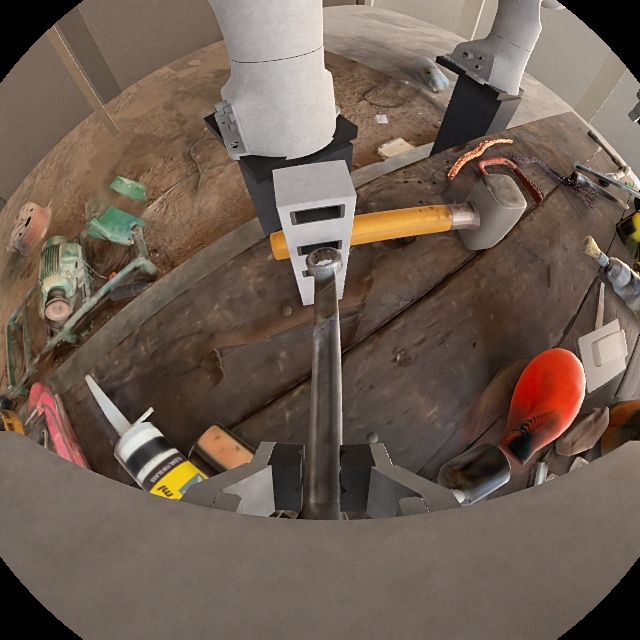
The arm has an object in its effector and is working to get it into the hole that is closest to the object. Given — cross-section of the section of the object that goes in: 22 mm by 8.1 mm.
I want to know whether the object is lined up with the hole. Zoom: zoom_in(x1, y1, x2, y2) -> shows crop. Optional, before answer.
zoom_in(280, 230, 420, 370)
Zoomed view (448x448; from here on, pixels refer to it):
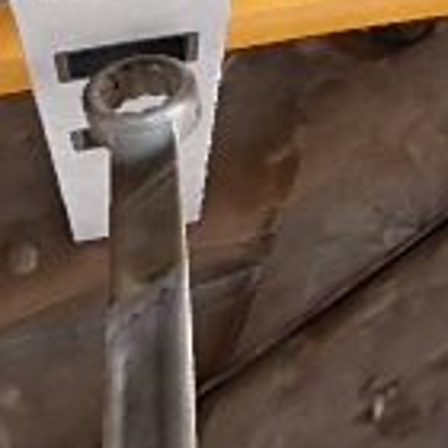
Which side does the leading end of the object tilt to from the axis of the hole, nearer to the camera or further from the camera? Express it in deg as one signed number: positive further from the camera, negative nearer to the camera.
27
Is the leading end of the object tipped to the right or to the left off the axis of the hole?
Right
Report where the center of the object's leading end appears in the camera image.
(140, 70)
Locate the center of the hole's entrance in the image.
(127, 57)
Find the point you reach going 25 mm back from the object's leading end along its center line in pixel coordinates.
(139, 150)
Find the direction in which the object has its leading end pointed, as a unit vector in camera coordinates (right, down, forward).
[0.02, -0.75, 0.66]
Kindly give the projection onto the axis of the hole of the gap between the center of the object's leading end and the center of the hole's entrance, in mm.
4.5
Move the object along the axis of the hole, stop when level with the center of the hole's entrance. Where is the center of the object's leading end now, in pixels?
(136, 51)
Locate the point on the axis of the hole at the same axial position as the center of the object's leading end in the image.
(131, 76)
